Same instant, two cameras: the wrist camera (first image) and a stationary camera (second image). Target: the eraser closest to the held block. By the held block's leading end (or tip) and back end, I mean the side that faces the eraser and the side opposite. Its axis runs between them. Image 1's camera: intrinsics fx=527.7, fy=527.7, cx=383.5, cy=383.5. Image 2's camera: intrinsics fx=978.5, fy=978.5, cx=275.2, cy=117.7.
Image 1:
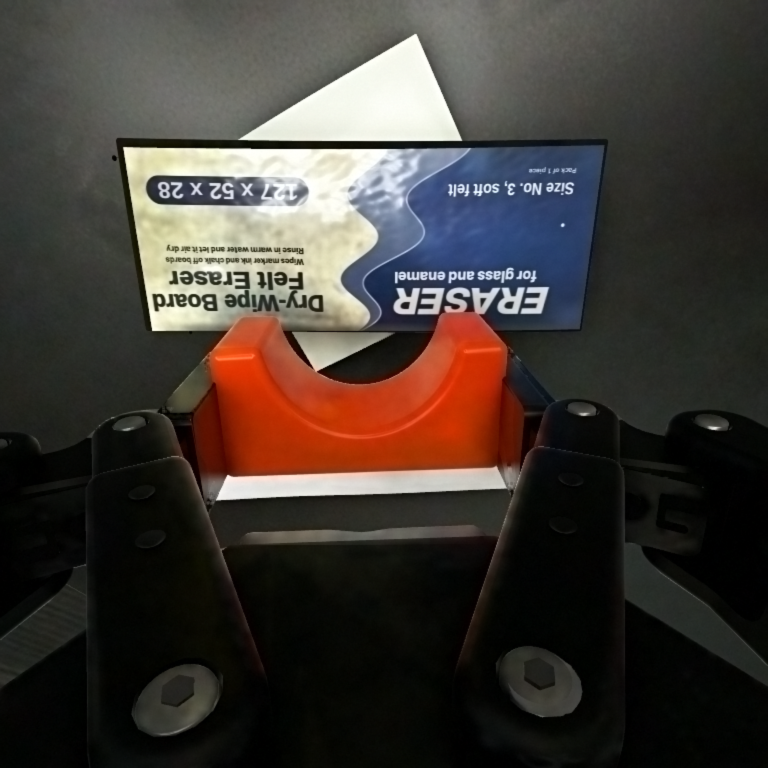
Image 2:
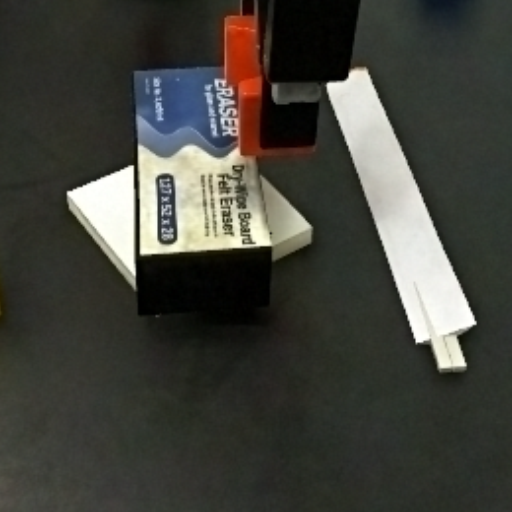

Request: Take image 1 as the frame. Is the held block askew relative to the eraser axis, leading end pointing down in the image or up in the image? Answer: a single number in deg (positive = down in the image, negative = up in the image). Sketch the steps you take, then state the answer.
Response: Leading end at [361, 367]
20 mm back along its center line: [361, 397]
If it were straight, that would be at [359, 396]
The difference has a component of 1.1 px down in the image
At about 4.1 px/mm, that's 1.1 / 4.1 = 0.3 mm
Its back end leans asin(0.3 / 20) = 1° that way, so its leading end points up in the image
=> -1
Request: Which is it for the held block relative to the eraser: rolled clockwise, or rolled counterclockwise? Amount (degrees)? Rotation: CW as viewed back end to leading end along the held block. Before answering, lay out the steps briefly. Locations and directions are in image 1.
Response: Across its leading end, its midline runs from [244, 370] to [476, 364]
Matched to the eraser, that would run from [243, 369] to [475, 366]
So it's rolled about 1° counterclockwise
=> Counterclockwise, 1°
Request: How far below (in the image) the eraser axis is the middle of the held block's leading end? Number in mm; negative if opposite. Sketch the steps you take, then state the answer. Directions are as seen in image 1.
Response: Leading end at [361, 367], eraser at [362, 242]
Gap along the axis ≈ 17.9 mm
Pushed straight on, it lands at [361, 348]
Its miss has a component of 105.3 px down in the image
Scale that way ≈ 3.51 px/mm
Offset = 105.3 / 3.51 = 30.0 mm
=> 30.0
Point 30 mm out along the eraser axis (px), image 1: [361, 256]
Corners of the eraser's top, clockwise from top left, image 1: [109, 138], [608, 140], [581, 332], [141, 334]
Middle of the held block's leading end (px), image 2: [267, 112]
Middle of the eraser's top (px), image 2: [194, 150]
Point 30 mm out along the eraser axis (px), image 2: [192, 90]
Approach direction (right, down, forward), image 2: [-0.02, 0.81, 0.59]
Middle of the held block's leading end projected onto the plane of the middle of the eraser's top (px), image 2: [266, 147]
